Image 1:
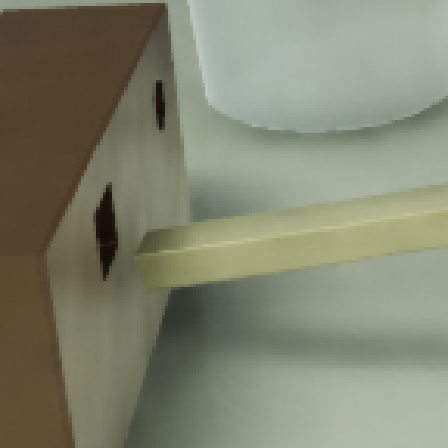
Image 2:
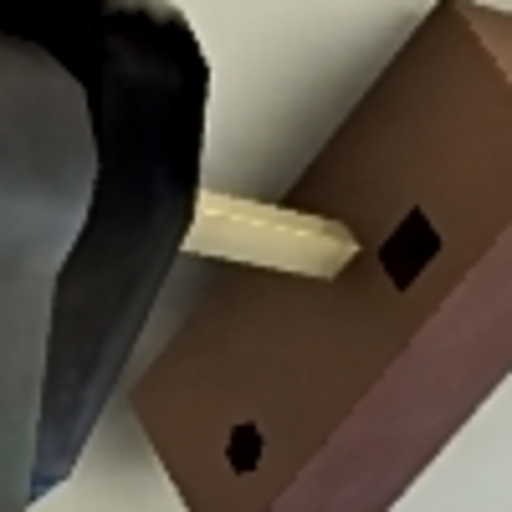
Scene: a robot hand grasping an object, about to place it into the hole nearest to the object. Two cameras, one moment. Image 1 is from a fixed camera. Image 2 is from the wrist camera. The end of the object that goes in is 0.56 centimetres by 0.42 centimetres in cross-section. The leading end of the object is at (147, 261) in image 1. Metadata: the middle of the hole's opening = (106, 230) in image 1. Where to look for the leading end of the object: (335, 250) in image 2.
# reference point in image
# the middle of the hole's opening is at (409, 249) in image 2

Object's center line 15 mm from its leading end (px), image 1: (296, 238)
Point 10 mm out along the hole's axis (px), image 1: (217, 225)
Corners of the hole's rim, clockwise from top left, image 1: (110, 179), (118, 244), (103, 284), (93, 215)
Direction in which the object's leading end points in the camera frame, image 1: [-0.97, 0.16, 0.20]
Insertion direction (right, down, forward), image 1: [-1.00, 0.05, 0.03]
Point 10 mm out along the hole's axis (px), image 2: (346, 235)
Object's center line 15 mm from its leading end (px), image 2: (259, 235)
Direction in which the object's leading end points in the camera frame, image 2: [0.60, 0.10, 0.80]
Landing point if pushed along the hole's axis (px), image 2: (346, 253)
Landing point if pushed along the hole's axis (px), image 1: (128, 262)
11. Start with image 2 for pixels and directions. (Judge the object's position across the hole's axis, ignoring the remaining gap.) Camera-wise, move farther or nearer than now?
Nearer
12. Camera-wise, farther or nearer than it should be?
Farther
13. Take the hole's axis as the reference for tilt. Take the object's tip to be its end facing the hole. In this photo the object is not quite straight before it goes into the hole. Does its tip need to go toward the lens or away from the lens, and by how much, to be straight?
Toward the lens, 12°
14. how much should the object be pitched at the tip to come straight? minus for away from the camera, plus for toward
+12°
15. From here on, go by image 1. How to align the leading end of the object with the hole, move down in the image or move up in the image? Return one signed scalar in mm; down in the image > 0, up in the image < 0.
-3.0
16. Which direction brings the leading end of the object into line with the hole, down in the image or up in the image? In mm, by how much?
3.0 mm up
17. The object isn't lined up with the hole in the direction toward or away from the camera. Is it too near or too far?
Too far
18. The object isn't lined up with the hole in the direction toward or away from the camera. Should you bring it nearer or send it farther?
Nearer
